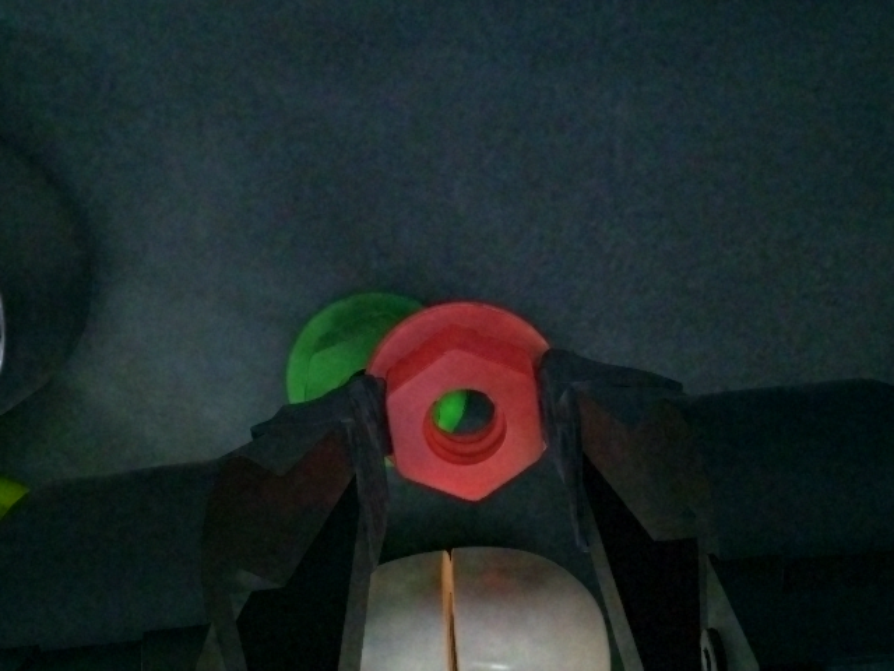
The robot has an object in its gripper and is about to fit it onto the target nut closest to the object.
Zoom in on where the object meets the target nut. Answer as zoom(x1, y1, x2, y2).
zoom(190, 120, 710, 640)
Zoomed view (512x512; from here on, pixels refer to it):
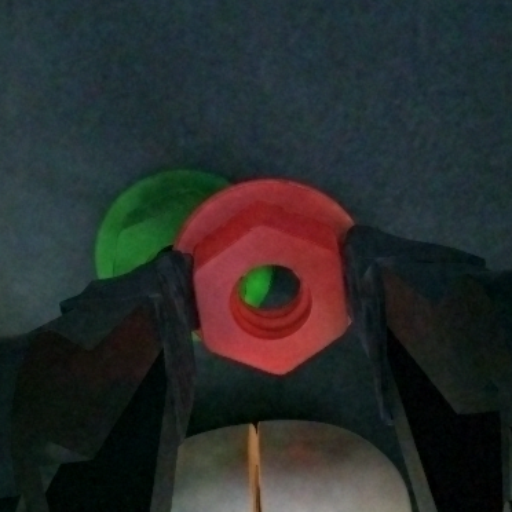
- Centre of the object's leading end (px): [268, 271]
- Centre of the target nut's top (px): [179, 277]
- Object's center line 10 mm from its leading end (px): [270, 294]
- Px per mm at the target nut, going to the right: 5.7
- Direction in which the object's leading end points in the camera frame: [-0.01, -0.32, 0.95]
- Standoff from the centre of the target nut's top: 0.002 m
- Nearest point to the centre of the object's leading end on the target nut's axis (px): [178, 280]
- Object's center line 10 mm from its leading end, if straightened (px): [269, 291]
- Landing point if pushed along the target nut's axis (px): [268, 268]

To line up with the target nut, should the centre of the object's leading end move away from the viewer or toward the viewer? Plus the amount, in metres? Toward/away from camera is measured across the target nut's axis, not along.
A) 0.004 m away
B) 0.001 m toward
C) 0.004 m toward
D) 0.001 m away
A

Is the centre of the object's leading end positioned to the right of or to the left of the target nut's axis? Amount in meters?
Right, 0.015 m

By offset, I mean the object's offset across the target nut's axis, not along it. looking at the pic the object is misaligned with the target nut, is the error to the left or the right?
to the right

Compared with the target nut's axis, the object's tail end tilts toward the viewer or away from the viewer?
Away

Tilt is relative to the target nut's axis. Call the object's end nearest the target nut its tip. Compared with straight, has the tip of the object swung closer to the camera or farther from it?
closer
